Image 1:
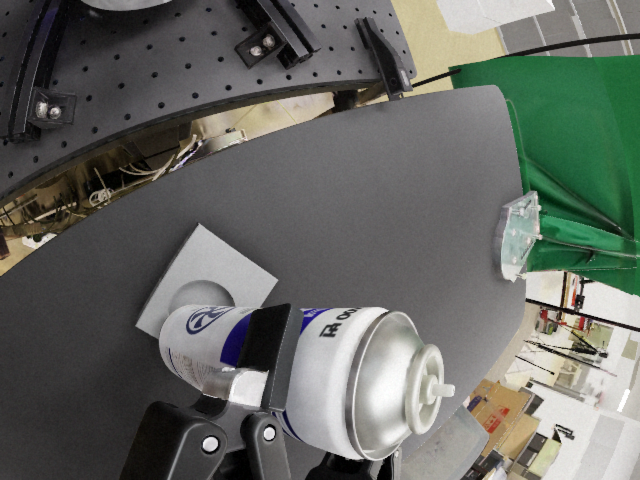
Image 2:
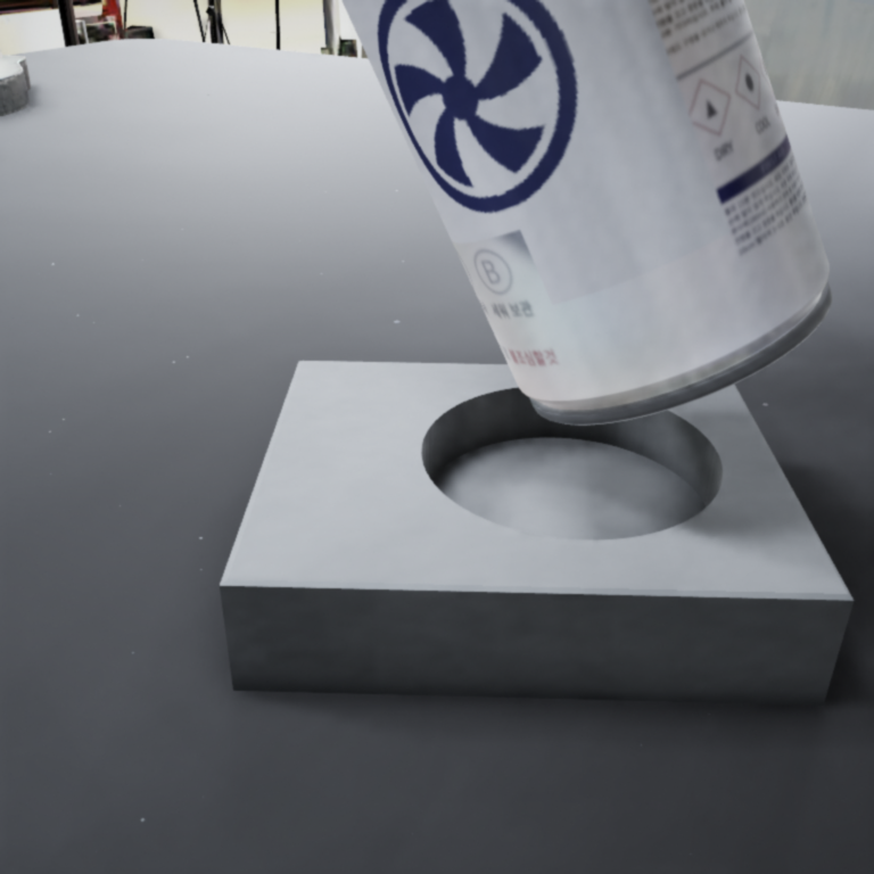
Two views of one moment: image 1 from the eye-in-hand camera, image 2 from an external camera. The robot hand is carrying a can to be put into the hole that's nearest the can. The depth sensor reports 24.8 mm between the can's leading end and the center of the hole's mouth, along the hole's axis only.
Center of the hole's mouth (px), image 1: (202, 314)
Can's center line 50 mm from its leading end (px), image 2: (575, 96)
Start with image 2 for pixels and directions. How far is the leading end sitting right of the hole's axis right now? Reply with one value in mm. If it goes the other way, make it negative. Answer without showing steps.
17.9
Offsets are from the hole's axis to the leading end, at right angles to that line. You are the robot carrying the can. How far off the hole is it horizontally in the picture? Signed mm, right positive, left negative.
+17.9 mm
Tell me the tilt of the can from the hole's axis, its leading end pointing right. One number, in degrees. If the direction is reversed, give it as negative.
27
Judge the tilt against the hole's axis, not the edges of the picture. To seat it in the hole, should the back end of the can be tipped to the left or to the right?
right
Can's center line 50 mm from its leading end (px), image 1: (223, 351)
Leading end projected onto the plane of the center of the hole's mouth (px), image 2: (658, 458)
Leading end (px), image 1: (192, 341)
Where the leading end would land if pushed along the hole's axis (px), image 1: (190, 329)
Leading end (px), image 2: (674, 347)
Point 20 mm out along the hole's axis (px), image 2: (577, 364)
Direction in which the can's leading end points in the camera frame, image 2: [0.42, 0.85, 0.31]
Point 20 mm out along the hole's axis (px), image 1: (204, 323)
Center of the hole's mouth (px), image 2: (569, 452)
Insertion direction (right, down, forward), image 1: [-0.48, -0.13, 0.87]
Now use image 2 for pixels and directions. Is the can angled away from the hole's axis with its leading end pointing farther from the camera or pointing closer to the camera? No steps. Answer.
Closer
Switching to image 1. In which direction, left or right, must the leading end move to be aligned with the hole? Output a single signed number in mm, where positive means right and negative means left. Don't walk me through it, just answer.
13.3
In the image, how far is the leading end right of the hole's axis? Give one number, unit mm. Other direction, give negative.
-13.3
